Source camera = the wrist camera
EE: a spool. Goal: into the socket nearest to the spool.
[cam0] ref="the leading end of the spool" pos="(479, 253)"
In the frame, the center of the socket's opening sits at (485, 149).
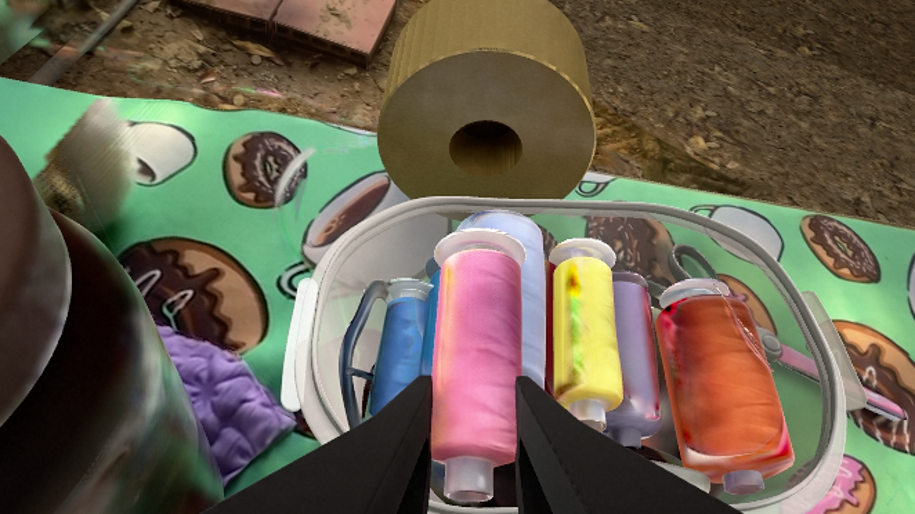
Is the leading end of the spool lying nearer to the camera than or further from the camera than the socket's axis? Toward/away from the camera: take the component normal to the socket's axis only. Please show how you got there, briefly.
Leading end at (479, 253), socket at (485, 149)
Gap along the axis ≈ 64.0 mm
Pushed straight in, it lands at (484, 110)
Its miss has a component of 39.6 px nearer to the camera
Scale that way ≈ 2.34 px/mm
Offset = 39.6 / 2.34 = 16.9 mm
Answer: nearer
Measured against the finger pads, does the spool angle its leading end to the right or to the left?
right
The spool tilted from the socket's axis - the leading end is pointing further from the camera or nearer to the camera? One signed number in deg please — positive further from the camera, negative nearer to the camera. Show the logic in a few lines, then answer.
If it were straight, the spool would be seen about 49° from end-on
It's seen about 55° from end-on
Its back end leans 55 - 49 = 6° further from the camera, so its leading end points nearer to the camera
Answer: -6
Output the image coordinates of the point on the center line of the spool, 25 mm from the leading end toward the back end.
(476, 335)
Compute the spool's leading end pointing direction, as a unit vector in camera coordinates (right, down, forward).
[0.05, -0.85, 0.53]
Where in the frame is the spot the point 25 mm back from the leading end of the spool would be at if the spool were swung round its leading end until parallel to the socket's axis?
(477, 330)
